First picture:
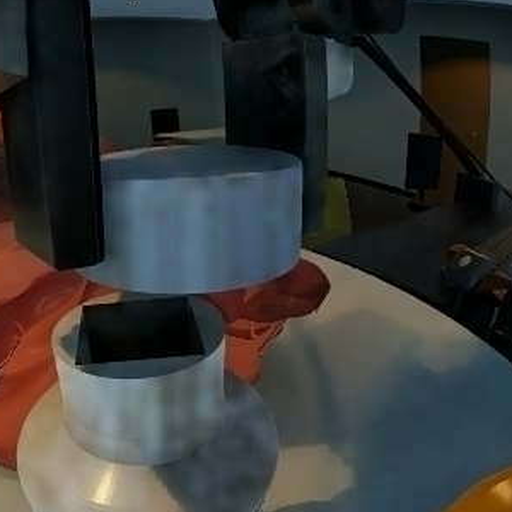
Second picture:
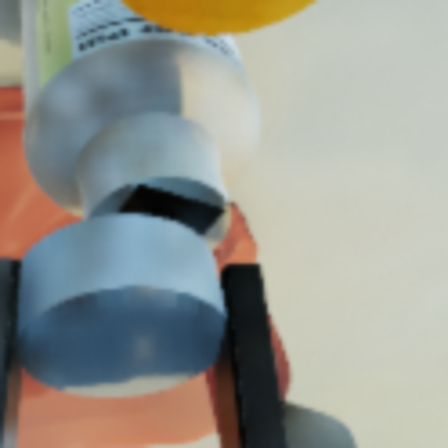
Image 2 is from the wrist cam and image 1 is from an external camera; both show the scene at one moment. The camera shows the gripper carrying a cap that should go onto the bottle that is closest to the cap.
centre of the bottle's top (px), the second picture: (158, 227)
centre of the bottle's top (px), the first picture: (137, 327)
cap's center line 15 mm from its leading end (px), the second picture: (123, 345)
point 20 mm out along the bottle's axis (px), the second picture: (173, 307)
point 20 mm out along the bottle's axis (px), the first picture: (126, 218)
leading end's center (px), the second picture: (115, 278)

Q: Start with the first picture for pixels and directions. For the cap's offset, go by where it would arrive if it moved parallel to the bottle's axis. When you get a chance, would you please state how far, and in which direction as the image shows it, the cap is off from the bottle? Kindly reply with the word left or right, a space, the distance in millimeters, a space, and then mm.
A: right 9.3 mm

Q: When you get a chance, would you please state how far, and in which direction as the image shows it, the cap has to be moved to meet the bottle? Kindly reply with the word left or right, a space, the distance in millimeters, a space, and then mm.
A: left 9.3 mm

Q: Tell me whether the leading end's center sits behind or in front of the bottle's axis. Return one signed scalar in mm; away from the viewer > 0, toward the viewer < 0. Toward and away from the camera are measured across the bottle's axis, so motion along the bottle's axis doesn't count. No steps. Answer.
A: 4.8

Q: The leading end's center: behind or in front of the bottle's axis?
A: behind

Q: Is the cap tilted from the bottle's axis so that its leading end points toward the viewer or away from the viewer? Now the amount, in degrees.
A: toward, 1°
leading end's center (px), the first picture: (185, 246)
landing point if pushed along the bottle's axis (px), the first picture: (187, 311)
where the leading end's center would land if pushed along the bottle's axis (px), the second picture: (109, 228)
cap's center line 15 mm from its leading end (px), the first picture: (179, 160)

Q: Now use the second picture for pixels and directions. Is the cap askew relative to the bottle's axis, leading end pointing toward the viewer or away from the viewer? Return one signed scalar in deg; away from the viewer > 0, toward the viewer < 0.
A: -1
